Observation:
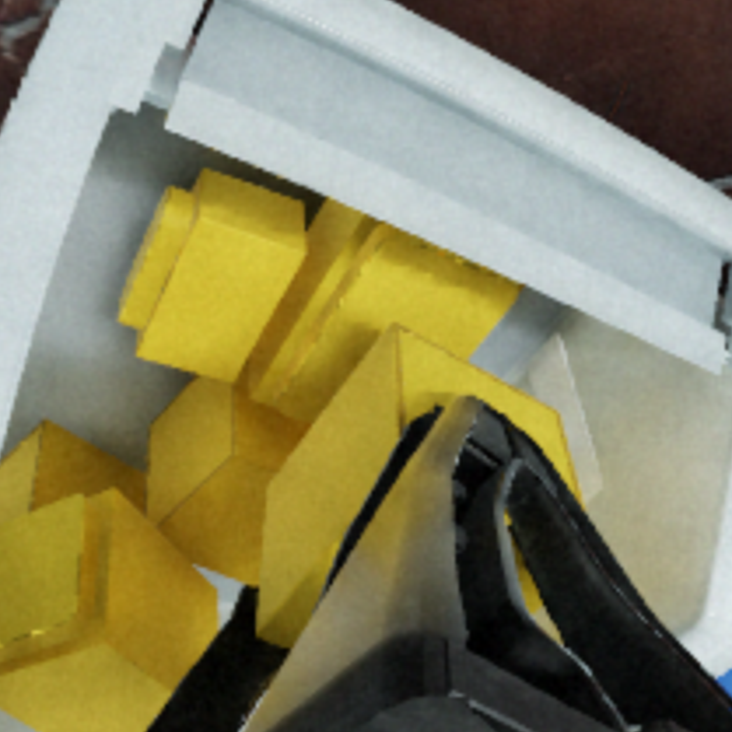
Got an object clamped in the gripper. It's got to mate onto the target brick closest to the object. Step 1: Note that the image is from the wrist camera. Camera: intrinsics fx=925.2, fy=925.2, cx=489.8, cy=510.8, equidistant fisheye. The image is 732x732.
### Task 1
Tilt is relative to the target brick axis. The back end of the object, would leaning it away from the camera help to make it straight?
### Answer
Yes
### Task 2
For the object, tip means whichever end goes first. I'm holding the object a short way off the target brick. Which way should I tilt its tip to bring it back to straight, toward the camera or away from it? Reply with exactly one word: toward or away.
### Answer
toward
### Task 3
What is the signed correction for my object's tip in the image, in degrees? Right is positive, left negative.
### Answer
-4.0°
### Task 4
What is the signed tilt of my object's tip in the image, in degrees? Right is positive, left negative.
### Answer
4.0°
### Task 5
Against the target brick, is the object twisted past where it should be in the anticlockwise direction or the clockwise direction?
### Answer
clockwise
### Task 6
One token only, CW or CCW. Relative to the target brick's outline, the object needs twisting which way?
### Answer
CCW
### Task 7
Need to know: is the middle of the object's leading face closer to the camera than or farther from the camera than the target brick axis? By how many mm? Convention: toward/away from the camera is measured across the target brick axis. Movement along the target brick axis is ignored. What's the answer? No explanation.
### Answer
5.7 mm farther
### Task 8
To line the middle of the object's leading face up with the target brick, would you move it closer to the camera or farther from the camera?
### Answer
closer
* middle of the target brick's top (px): (392, 352)
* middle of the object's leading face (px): (409, 449)
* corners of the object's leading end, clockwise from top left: (392, 319), (560, 411), (424, 553), (266, 486)
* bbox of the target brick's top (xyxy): [268, 230, 528, 450]
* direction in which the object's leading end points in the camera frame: [-0.11, -0.70, 0.71]
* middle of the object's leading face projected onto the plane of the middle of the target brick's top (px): (396, 375)
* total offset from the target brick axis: 5.7 mm
